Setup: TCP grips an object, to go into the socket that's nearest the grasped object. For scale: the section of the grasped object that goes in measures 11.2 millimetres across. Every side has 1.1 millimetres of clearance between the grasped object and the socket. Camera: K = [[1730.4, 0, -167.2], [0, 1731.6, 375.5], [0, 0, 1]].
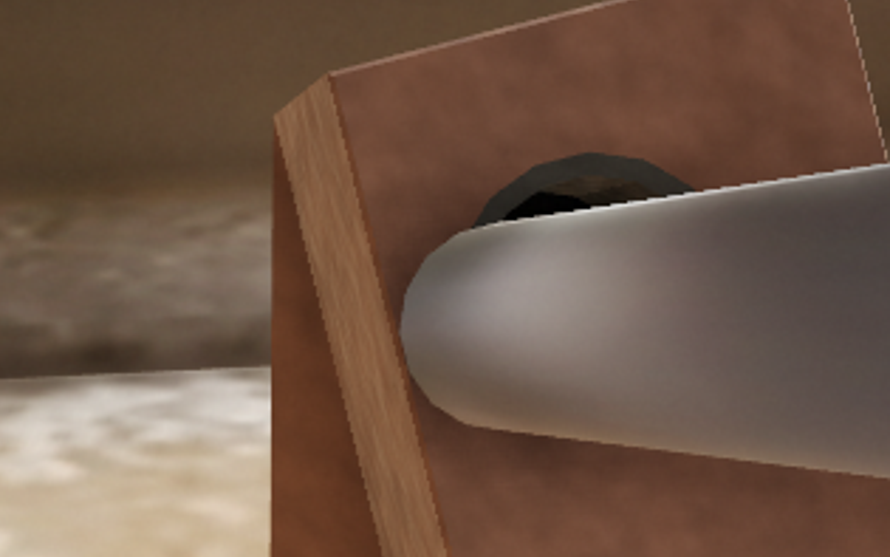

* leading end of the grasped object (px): (500, 326)
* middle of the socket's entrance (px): (594, 290)
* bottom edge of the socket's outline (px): (602, 405)
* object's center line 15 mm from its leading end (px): (641, 324)
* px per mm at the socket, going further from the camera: 17.4
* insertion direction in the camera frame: [0.09, -0.02, 1.00]

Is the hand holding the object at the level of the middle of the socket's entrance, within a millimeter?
no
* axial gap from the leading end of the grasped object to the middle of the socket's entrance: 8.4 mm
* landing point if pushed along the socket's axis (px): (459, 328)
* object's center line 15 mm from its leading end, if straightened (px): (597, 323)

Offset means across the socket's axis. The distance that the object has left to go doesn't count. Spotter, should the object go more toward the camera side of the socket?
No

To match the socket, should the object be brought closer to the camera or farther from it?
Farther

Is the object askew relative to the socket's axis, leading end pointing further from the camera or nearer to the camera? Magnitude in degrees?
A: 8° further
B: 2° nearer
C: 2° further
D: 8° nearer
D
